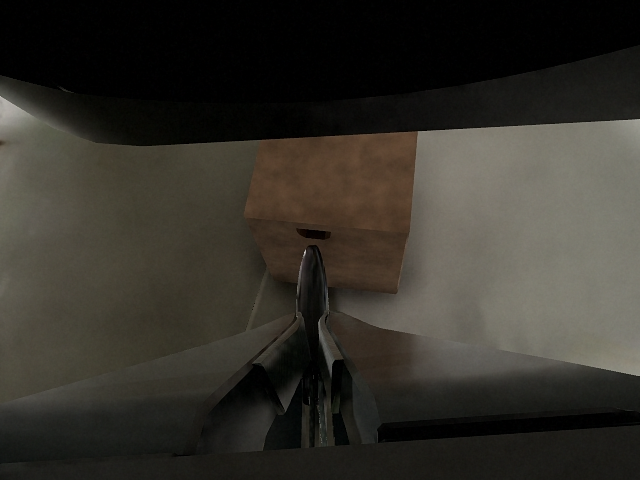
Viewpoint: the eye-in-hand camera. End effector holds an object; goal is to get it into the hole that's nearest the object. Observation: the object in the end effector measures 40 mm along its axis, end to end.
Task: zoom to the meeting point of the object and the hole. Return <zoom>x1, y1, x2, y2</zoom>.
<zoom>240, 190, 420, 370</zoom>
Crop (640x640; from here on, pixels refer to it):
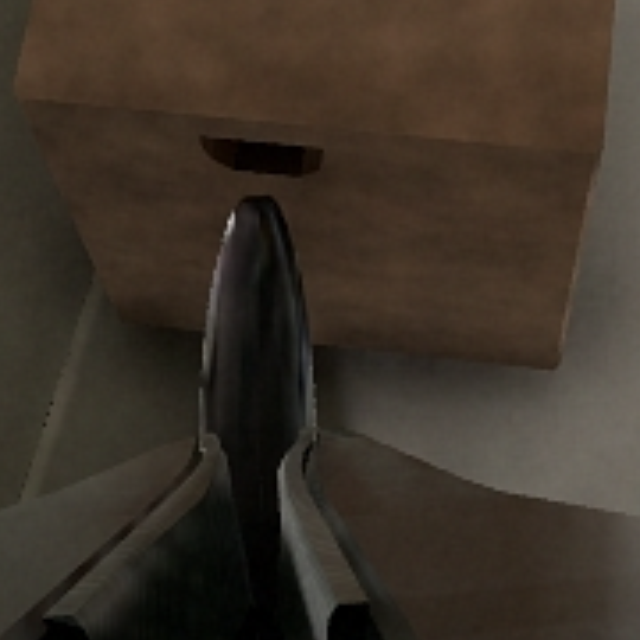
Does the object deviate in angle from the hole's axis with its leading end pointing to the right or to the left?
Left
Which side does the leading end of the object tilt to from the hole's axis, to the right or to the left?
Left
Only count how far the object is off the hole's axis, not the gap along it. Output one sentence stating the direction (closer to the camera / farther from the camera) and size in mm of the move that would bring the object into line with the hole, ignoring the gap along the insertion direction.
Move it 3 mm closer to the camera.
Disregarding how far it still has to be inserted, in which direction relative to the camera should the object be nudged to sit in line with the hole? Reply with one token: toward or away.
toward
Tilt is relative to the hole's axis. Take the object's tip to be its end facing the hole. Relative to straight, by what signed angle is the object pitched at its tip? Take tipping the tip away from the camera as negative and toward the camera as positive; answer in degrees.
-15°
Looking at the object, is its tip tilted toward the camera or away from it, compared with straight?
away
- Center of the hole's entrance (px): [263, 158]
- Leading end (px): [259, 211]
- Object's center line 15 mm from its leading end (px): [258, 396]
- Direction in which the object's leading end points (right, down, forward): [-0.01, -0.79, 0.61]
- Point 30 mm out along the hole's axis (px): [194, 589]
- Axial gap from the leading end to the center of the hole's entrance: 3 mm
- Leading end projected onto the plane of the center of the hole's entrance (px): [264, 176]
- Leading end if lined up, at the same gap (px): [258, 193]
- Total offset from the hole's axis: 3 mm
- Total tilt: 16°
